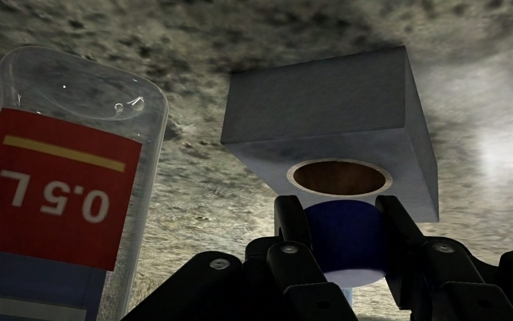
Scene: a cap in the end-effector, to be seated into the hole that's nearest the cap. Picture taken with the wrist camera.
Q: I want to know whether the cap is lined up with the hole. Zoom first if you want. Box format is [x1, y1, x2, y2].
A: [220, 110, 420, 310]
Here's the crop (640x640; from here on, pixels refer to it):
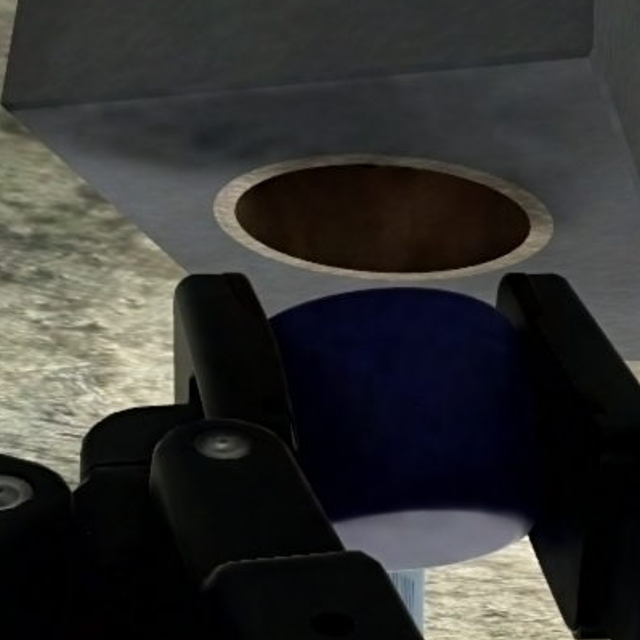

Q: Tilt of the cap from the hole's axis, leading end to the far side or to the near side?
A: Far side

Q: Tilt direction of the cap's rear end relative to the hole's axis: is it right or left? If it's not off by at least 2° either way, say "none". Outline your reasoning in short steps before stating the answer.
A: Leading end at [373, 336]
20 mm back along its center line: [393, 517]
If it were straight, that would be at [362, 519]
The difference has a component of 30.7 px right
At about 9.81 px/mm, that's 30.7 / 9.81 = 3.1 mm
Its rear end leans asin(3.1 / 20) = 9° that way, so its leading end points left
Answer: Right
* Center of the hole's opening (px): [379, 223]
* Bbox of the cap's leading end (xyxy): [236, 281, 513, 383]
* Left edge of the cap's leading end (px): [236, 345]
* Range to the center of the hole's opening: 17.1 cm
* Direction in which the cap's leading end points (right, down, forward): [-0.02, -0.88, 0.47]
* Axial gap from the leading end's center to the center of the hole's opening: 13.2 mm
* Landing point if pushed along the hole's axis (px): [379, 224]
